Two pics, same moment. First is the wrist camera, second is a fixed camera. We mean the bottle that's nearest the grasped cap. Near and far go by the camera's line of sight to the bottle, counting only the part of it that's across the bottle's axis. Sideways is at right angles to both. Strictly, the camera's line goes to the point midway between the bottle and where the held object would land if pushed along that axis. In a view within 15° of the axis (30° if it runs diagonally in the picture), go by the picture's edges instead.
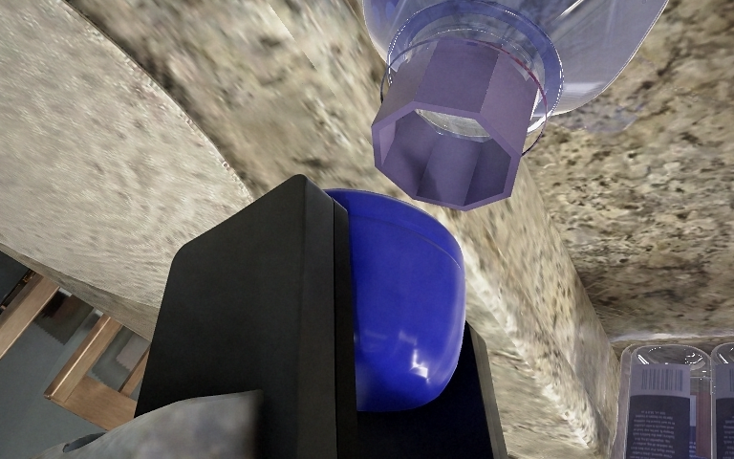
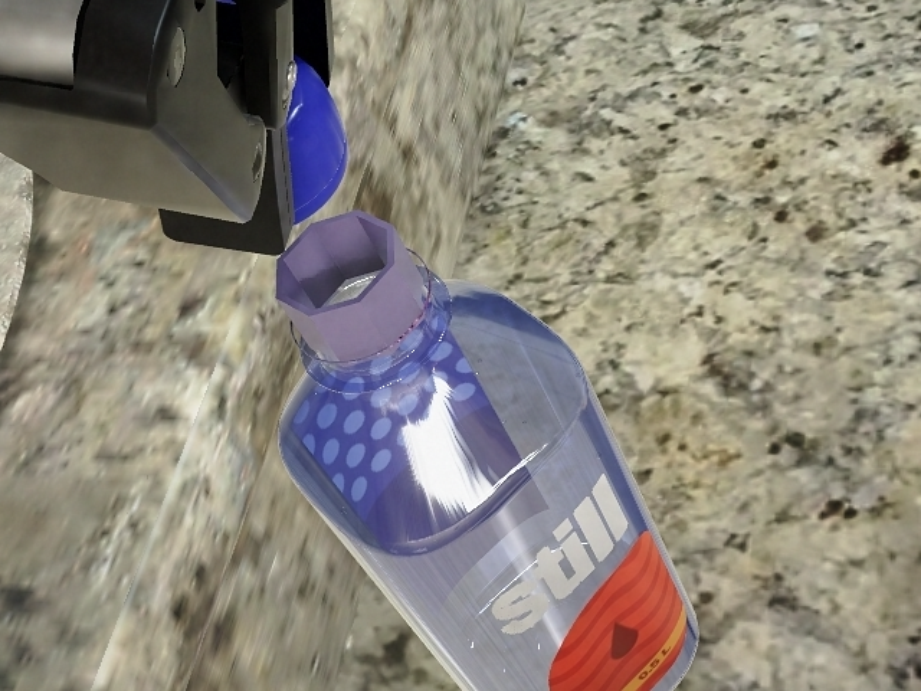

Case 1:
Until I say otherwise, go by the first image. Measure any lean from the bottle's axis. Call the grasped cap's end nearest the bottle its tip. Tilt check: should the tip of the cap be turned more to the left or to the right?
right
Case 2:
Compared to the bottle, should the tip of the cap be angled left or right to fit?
Right.
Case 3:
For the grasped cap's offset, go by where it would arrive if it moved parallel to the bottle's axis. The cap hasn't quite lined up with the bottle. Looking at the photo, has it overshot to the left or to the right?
It has overshot to the left.
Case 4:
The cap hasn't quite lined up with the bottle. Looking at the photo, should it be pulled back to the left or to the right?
It should be pulled back to the right.
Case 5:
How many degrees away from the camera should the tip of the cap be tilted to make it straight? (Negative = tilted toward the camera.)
-2.5°
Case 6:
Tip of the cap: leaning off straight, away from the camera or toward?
Away
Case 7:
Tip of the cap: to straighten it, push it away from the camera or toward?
Toward
